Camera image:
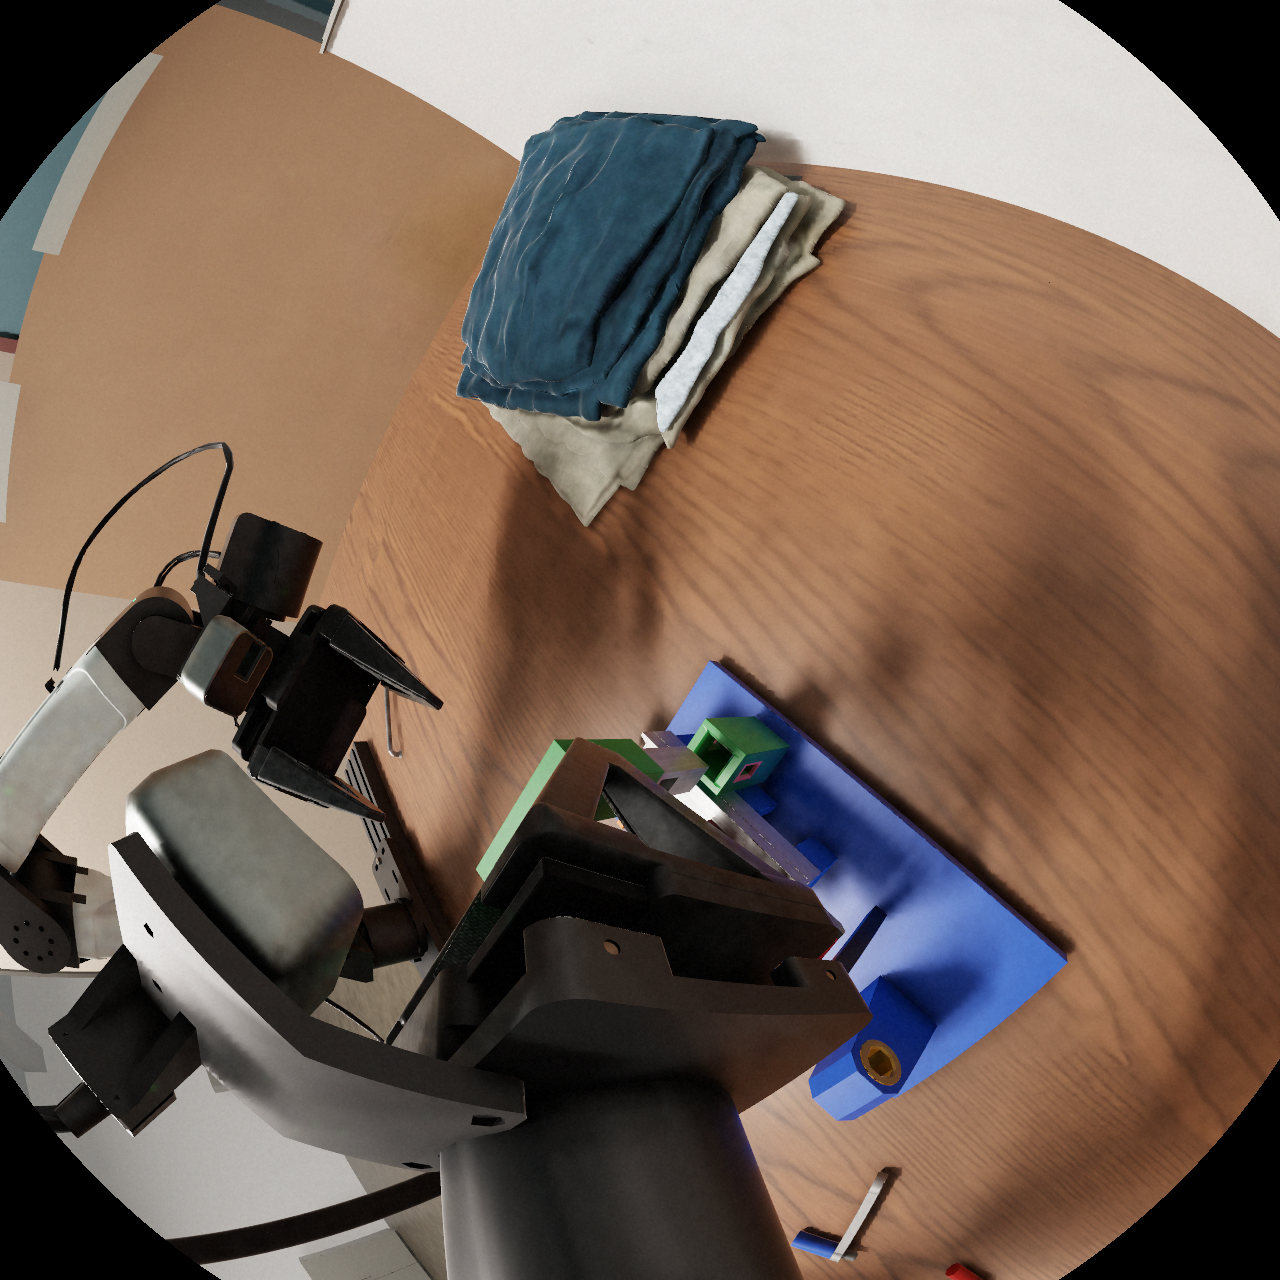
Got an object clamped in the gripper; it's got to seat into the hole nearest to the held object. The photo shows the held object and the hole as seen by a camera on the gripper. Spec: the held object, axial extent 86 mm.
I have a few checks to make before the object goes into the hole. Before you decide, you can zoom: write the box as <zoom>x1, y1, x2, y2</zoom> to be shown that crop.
<zoom>590, 680, 760, 850</zoom>
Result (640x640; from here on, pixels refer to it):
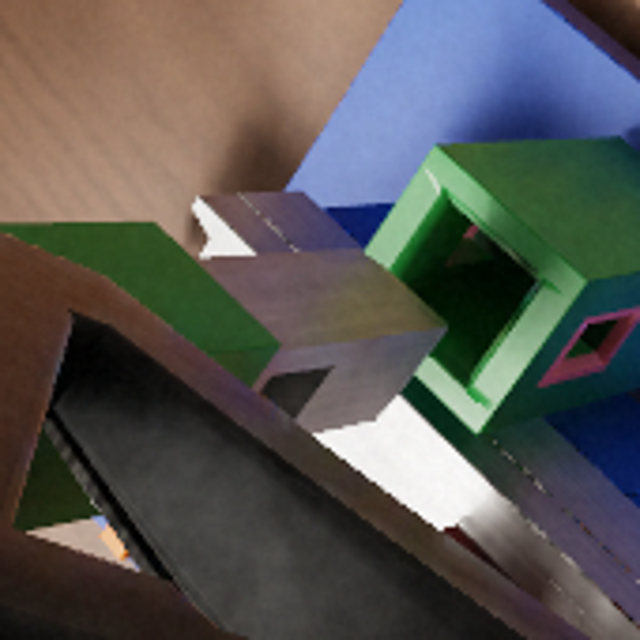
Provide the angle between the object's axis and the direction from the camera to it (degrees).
28
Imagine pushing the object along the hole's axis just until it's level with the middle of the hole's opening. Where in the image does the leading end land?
(448, 321)
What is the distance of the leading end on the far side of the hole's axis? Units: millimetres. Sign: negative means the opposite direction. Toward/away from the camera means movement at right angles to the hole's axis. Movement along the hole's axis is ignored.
+2
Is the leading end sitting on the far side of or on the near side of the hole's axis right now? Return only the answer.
far side
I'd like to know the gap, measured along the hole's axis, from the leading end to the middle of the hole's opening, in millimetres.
13
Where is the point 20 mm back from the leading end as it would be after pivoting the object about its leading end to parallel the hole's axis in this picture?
(286, 349)
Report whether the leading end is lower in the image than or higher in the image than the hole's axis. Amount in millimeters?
4 mm lower
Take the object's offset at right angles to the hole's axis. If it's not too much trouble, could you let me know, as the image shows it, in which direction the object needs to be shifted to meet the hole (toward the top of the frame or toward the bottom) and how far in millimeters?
Toward the top of the frame, 4 mm
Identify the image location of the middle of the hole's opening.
(456, 289)
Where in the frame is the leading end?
(389, 331)
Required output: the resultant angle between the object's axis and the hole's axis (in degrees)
6
